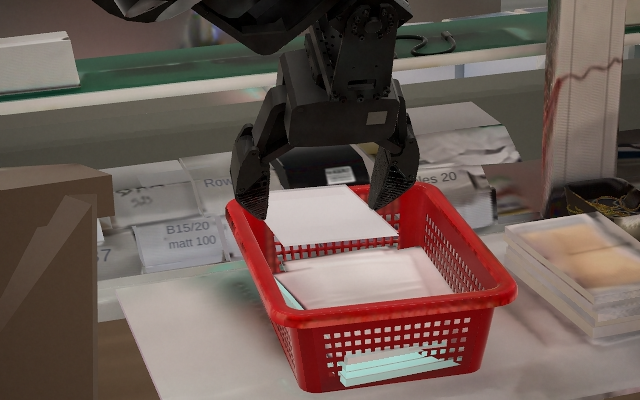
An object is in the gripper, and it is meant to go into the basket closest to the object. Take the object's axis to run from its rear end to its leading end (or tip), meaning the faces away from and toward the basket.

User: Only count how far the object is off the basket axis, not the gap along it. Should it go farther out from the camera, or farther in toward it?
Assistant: Farther in toward the camera, 14.5 mm.
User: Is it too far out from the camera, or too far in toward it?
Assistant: Too far out from the camera, 14.5 mm.
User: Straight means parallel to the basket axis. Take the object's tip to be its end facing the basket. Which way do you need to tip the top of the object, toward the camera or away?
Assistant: toward
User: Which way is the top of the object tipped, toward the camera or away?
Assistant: away
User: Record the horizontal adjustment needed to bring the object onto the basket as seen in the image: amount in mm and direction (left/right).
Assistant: 36.5 mm right
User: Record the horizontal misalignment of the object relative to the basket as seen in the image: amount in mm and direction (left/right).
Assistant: 36.5 mm left
